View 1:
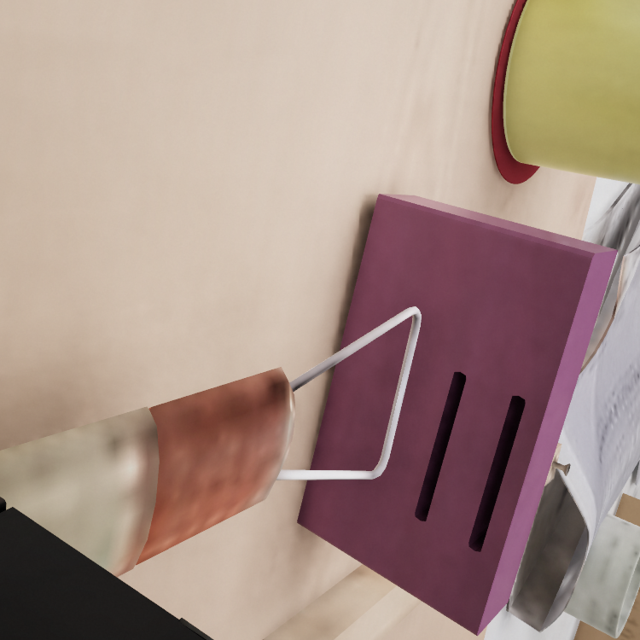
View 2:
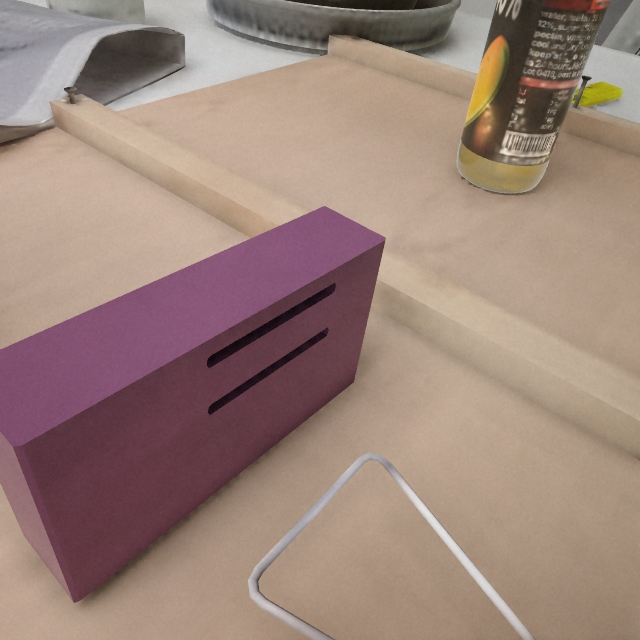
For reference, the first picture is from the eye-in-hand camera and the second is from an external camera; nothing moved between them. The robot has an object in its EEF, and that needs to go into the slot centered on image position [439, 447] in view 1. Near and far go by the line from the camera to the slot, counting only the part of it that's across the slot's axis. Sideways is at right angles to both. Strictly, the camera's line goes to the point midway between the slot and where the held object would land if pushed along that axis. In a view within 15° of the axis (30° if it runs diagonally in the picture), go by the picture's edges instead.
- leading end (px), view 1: [402, 390]
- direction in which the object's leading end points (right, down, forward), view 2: [-0.77, -0.48, 0.41]
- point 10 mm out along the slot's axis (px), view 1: [424, 456]

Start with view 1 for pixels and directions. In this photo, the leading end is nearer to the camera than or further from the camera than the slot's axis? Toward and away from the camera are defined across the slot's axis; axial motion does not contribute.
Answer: nearer

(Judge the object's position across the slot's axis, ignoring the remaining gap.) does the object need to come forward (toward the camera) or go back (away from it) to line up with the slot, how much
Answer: back, 16.7 mm
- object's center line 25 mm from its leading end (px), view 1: [346, 415]
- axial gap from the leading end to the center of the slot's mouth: 34.5 mm
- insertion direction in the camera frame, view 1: [0.65, -0.01, 0.76]
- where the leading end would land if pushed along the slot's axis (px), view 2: [205, 415]
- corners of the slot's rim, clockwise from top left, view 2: [207, 406], [329, 326], [327, 335], [207, 416]
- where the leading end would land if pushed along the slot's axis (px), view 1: [459, 368]

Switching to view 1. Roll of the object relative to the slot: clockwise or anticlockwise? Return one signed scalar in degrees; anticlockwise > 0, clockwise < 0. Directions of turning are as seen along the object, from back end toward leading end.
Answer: 0.6
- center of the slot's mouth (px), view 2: [274, 367]

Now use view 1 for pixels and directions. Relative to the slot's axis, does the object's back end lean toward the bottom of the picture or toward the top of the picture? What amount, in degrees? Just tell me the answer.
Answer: 0.9 degrees down
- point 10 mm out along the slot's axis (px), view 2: [301, 387]
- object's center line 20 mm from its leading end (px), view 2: [388, 570]

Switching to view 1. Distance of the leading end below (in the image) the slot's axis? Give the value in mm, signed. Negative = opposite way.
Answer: -16.3

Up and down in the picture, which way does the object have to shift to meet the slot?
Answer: Down
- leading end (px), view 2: [310, 507]

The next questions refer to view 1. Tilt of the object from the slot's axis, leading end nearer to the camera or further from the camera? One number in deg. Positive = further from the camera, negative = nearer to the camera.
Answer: -2.9

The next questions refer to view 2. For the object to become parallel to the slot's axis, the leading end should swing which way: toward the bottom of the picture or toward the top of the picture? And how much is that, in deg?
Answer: 1.6 degrees up

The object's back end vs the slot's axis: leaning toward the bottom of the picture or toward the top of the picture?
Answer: up

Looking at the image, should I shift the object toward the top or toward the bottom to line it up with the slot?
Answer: Shift it toward the top of the image.

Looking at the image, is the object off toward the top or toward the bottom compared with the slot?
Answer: It's off toward the bottom of the image.

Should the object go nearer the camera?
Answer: No

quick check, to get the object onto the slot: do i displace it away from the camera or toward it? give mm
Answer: away from the camera, 12.1 mm
